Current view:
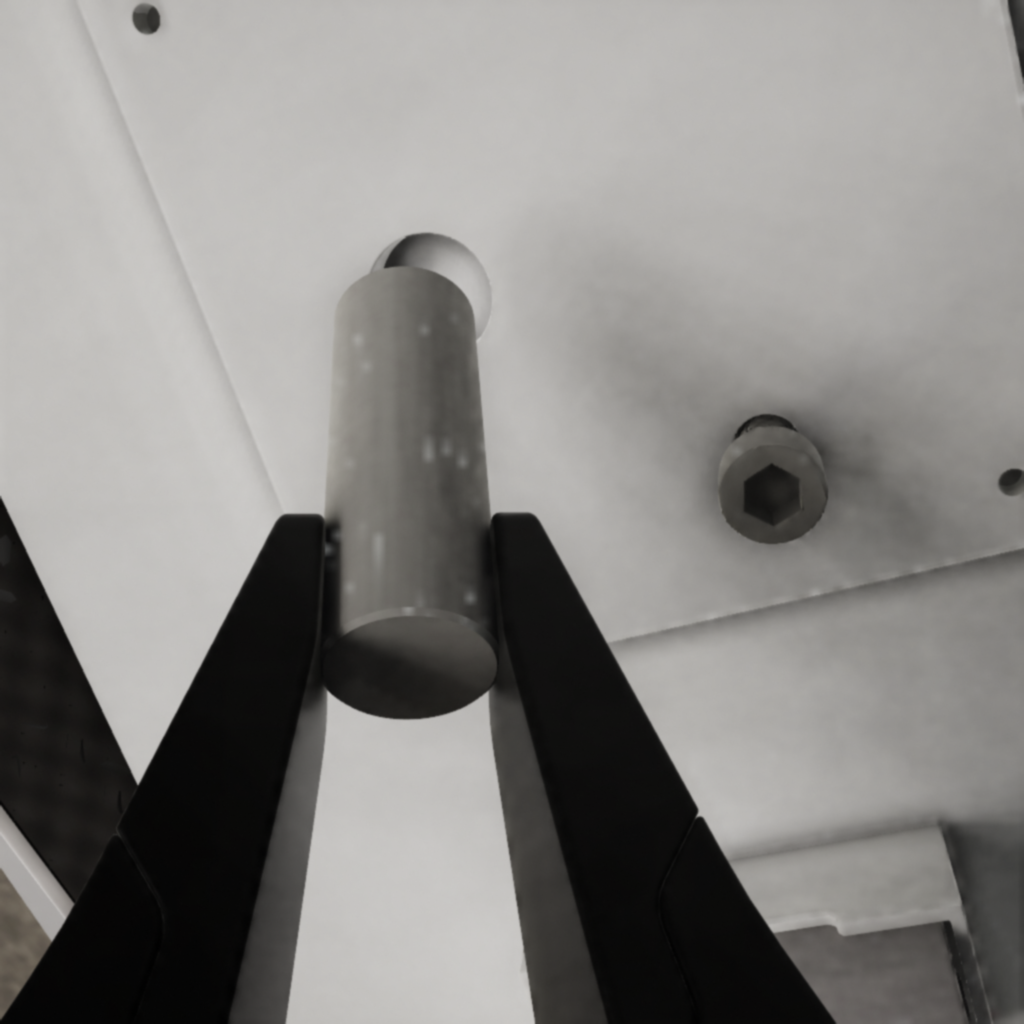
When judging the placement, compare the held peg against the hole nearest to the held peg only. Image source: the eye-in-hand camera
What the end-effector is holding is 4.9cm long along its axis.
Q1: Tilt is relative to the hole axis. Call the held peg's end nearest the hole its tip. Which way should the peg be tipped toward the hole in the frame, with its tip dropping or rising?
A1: dropping
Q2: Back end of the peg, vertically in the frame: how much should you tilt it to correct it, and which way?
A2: 26.2°, up
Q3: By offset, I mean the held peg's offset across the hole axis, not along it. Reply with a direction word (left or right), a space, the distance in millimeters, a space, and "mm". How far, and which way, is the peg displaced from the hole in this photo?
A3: right 3 mm
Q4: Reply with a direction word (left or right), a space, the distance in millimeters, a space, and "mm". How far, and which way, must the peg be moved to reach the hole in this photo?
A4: left 3 mm
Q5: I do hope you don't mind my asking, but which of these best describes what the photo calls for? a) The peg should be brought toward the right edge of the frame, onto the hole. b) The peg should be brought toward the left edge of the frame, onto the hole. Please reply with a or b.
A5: b
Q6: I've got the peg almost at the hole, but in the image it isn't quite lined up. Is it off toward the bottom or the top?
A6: top
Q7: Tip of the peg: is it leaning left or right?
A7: Left.
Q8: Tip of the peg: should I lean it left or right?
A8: Right.
